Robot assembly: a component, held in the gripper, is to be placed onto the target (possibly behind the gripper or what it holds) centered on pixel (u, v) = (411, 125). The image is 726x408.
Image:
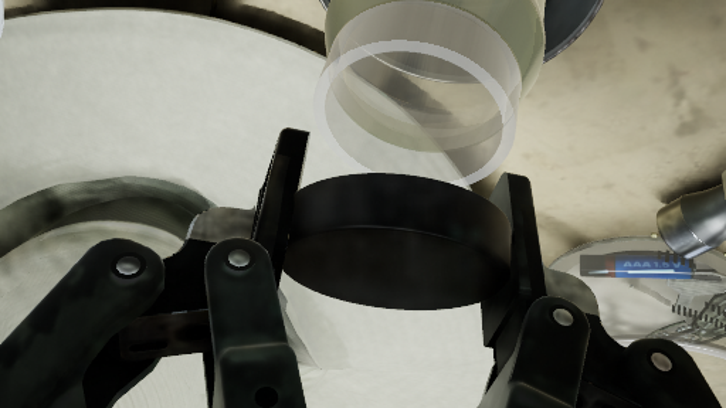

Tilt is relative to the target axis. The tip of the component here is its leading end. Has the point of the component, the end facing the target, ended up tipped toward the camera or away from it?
Toward the camera
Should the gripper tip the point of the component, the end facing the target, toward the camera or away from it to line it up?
Away from it
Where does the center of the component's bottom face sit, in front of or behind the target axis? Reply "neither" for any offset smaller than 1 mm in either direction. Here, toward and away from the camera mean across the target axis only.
Behind
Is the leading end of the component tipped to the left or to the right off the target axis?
Left
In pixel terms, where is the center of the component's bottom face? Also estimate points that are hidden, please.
(395, 227)
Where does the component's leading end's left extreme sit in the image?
(283, 212)
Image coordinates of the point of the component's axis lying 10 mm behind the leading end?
(391, 269)
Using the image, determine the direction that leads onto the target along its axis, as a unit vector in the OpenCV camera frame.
[0.23, -0.76, 0.60]
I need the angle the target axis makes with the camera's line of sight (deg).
45°
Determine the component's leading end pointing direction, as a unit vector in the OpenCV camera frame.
[0.11, -0.89, 0.44]
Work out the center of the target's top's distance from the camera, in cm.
13.4 cm
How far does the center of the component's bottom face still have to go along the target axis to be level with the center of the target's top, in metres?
0.0064 m
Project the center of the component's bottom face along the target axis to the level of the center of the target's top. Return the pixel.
(401, 205)
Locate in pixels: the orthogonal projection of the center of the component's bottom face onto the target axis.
(405, 148)
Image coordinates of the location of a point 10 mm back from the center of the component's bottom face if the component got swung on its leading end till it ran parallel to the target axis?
(386, 263)
